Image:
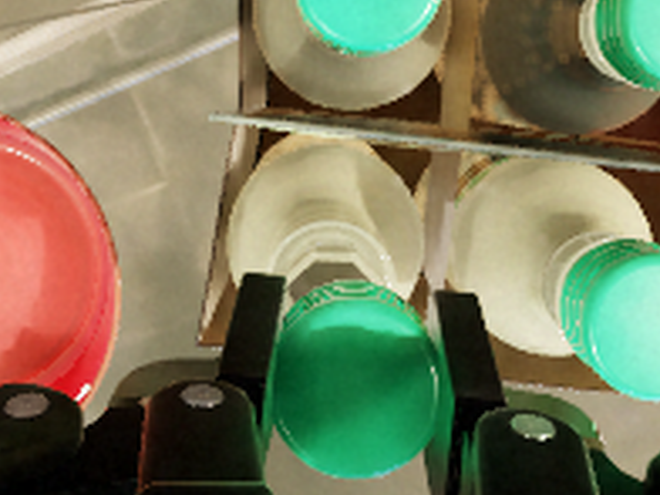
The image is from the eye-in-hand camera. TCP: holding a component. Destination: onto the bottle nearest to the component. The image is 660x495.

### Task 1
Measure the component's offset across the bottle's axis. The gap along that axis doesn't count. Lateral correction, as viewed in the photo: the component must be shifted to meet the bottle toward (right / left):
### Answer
Left
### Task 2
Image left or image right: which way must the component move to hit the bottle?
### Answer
Image left
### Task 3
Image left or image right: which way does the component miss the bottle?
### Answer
Image right
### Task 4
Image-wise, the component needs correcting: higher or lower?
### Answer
Higher
